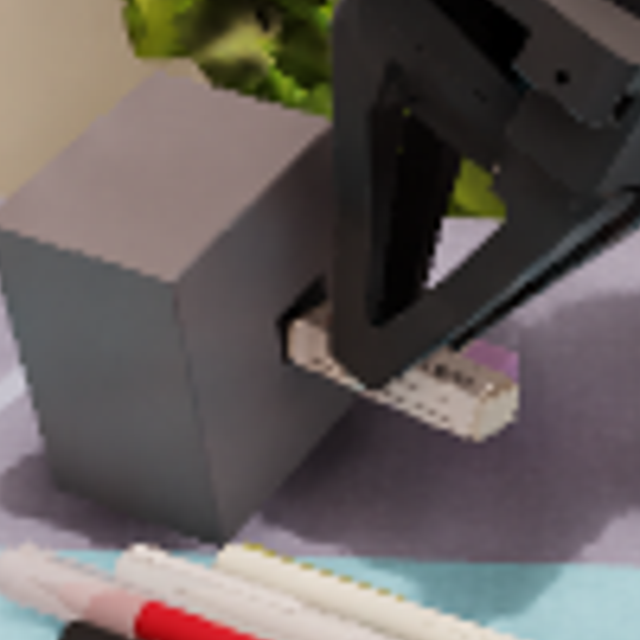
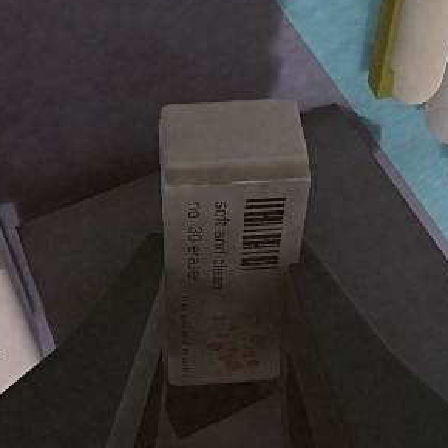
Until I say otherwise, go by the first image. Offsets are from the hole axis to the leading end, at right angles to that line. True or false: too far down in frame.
True
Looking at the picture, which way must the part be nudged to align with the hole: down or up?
Up
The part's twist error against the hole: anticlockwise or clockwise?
The twist error is clockwise.
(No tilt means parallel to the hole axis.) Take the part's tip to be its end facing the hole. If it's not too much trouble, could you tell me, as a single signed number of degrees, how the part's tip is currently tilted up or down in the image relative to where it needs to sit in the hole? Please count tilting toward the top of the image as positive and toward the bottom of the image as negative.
+5°
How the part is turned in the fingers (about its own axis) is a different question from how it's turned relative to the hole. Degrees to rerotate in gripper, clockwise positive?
+6°
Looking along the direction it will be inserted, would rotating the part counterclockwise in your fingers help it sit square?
No
